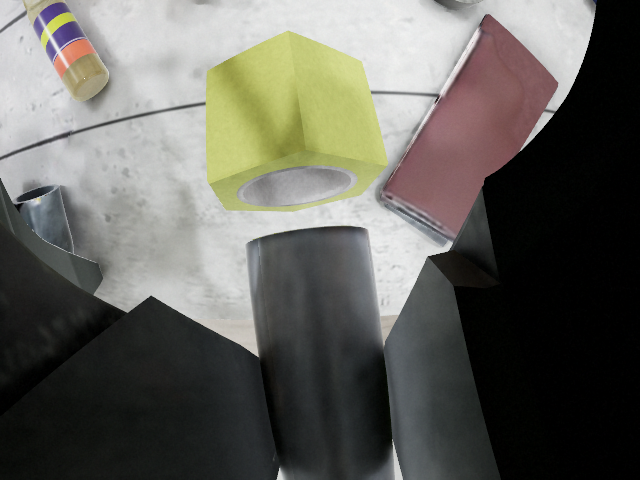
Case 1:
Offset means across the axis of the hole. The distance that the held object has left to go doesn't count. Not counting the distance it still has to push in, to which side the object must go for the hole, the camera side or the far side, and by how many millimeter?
To the far side, 12 mm.
